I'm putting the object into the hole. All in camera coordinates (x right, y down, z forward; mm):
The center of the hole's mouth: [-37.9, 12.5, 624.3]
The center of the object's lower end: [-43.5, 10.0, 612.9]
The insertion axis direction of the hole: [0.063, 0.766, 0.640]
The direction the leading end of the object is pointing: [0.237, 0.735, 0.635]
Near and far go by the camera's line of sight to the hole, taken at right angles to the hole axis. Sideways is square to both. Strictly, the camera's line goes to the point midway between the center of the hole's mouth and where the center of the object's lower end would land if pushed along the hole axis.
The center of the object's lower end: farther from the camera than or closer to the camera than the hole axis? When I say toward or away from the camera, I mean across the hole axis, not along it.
closer
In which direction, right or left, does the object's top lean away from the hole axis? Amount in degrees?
left, 10°
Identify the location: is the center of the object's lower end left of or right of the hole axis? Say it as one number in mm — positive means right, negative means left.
-6.0
